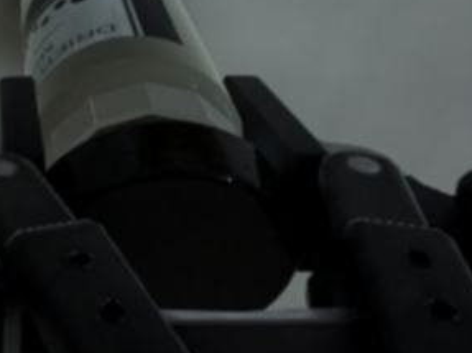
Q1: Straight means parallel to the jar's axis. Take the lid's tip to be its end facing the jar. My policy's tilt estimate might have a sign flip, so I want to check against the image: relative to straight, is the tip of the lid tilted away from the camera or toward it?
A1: The tip is tilted toward the camera.

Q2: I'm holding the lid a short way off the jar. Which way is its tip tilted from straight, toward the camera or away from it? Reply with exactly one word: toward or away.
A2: toward

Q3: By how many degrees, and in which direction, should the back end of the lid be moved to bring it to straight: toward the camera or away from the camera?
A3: 10°, toward the camera
